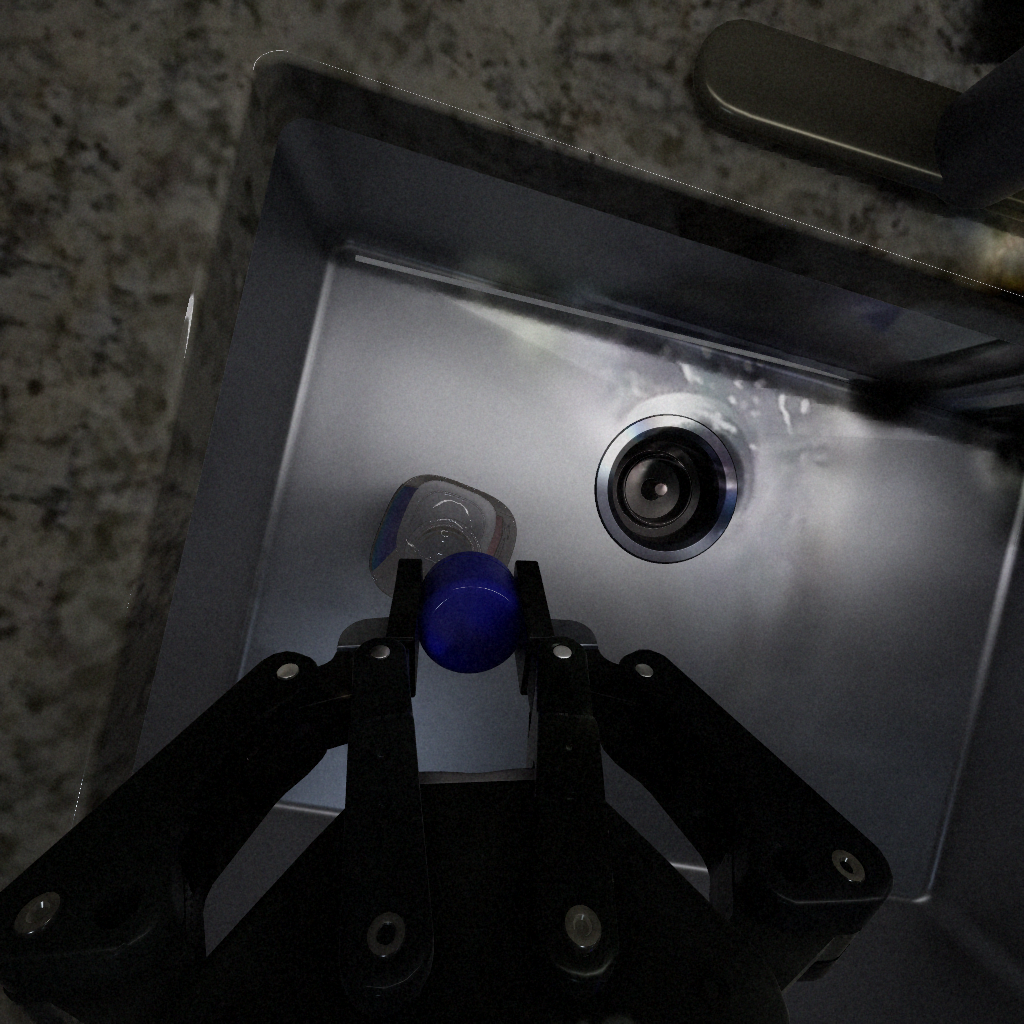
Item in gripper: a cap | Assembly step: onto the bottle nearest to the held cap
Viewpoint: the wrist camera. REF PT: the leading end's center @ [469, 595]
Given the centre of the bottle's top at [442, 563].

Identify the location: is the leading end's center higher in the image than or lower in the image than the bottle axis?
Lower

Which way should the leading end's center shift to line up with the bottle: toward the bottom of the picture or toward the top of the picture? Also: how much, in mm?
Up, 6 mm

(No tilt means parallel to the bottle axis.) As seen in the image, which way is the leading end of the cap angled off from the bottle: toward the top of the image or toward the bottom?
top
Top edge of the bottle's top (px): [442, 529]
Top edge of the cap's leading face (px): [469, 550]
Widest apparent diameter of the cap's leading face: 97 px
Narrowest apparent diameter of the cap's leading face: 87 px
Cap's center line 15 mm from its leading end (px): [470, 619]
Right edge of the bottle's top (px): [475, 562]
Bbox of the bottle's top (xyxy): [408, 529, 475, 596]
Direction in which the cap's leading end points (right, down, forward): [-0.11, -0.30, 0.95]
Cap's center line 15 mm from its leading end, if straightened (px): [470, 606]
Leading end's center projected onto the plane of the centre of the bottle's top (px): [466, 579]
